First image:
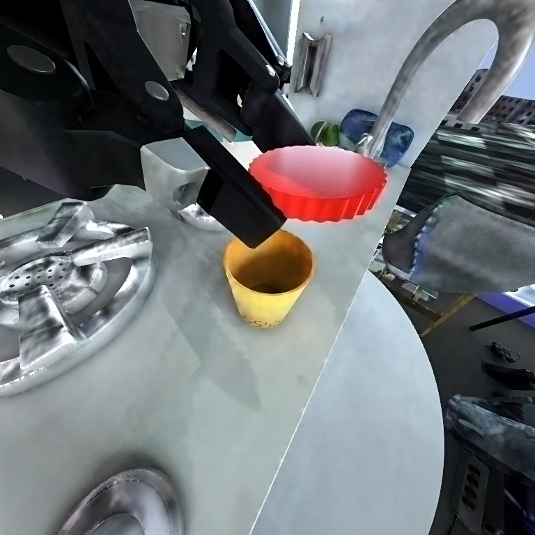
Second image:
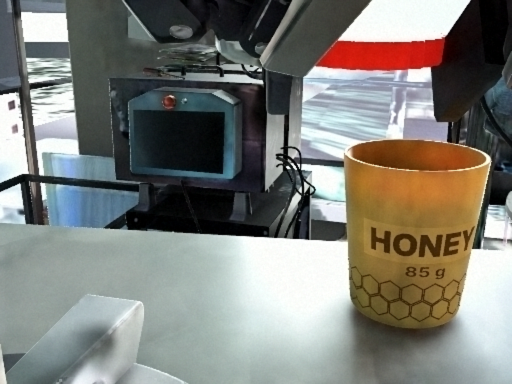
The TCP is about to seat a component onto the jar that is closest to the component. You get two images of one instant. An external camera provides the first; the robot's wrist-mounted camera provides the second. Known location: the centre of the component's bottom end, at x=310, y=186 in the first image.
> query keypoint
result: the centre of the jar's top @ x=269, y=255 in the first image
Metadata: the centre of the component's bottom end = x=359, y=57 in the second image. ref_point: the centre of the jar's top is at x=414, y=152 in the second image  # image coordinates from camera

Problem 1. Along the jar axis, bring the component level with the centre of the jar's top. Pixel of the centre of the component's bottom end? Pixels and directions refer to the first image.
x=295, y=239
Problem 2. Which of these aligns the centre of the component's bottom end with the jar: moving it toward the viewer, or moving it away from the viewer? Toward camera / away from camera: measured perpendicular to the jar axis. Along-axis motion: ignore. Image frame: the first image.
Toward
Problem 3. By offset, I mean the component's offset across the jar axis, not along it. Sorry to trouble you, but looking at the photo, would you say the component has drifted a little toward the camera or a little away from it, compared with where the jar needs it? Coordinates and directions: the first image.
away
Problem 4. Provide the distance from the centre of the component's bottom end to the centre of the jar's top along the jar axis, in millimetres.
29
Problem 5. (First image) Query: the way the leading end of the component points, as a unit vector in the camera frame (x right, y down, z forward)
[0.01, 0.64, 0.77]
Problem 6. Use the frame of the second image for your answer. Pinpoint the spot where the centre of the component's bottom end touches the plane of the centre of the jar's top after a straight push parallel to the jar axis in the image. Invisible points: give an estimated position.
x=354, y=147
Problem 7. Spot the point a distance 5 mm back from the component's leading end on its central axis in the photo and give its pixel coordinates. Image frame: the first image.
x=313, y=173
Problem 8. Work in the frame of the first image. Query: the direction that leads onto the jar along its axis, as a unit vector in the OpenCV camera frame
[-0.07, 0.61, 0.79]
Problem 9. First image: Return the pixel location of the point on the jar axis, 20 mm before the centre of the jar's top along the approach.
x=274, y=222
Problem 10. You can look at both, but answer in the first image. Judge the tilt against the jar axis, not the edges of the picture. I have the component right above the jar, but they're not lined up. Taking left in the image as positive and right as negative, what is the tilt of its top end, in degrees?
5.1°
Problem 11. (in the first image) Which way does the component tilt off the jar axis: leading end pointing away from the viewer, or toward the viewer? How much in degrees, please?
0.6° toward
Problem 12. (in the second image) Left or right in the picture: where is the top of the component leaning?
Right
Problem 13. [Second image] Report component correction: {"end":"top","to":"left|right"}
{"end":"top","to":"left"}
